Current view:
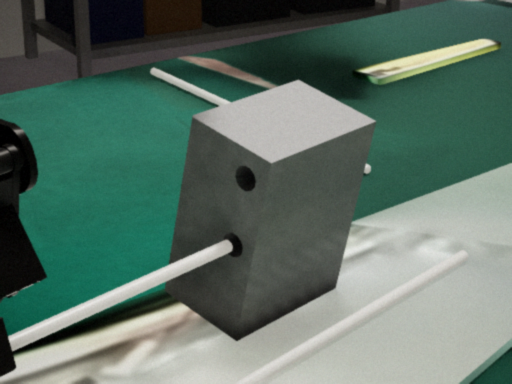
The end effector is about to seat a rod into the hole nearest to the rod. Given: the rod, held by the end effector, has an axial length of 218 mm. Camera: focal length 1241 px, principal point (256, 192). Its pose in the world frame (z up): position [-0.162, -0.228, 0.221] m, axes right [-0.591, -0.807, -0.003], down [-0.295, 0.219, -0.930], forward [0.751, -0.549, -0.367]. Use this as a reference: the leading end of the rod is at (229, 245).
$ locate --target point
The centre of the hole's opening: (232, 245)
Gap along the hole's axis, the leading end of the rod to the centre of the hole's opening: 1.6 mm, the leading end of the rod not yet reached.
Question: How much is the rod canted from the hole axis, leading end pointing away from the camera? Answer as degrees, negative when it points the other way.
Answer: -3

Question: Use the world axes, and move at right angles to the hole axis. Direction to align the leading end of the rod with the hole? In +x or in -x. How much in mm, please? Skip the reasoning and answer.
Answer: -x, 0.2 mm

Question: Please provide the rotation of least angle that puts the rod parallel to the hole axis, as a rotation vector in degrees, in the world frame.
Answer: [2, 0, 3]

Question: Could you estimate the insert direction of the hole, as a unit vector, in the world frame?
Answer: [0.22, -0.98, 0.00]

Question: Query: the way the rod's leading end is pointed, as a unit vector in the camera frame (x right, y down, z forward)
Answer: [0.70, -0.29, 0.65]

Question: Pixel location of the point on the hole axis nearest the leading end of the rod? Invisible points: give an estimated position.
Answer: (229, 246)
